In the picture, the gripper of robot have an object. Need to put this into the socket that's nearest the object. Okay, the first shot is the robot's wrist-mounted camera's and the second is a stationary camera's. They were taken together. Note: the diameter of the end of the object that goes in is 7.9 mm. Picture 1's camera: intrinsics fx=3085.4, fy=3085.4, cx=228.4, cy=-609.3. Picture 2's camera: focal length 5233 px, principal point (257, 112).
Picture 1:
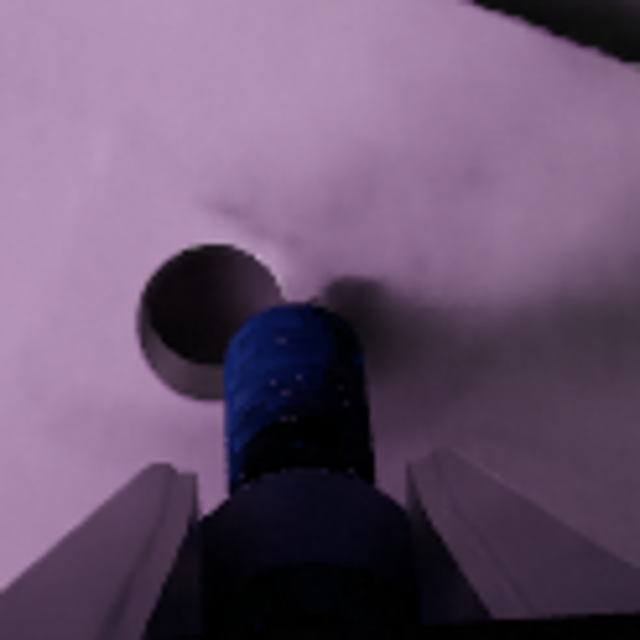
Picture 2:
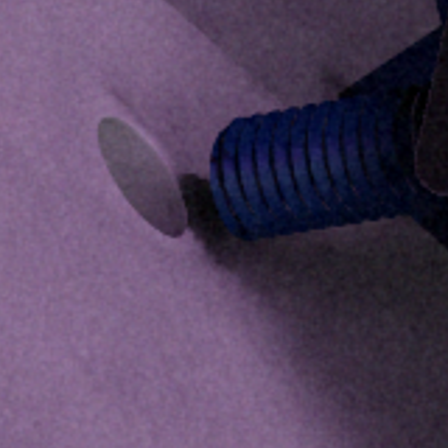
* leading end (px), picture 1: (293, 360)
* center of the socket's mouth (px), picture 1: (214, 322)
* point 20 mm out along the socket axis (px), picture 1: (213, 372)
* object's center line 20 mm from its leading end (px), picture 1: (307, 575)
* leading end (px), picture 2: (241, 180)
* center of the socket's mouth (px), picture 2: (144, 175)
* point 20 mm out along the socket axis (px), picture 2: (393, 7)
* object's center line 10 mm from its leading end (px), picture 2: (377, 156)
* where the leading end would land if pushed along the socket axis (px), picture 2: (190, 213)
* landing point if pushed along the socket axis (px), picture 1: (291, 350)

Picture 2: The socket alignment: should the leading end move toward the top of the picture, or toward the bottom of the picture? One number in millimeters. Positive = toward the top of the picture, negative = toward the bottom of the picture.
3.7

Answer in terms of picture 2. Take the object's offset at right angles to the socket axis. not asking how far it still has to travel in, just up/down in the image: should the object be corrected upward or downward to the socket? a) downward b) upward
b

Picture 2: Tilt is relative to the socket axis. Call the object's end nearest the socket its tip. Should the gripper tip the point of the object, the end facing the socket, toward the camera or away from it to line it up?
Toward the camera

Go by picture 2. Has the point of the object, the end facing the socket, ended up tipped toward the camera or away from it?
Away from it

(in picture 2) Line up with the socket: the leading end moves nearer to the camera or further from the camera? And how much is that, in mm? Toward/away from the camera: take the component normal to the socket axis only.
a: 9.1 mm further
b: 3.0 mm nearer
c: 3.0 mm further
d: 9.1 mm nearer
b

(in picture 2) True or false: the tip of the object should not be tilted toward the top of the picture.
True

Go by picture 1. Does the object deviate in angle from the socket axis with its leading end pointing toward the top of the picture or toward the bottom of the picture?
up

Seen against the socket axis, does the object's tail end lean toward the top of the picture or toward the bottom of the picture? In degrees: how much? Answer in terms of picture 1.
down, 23.3°
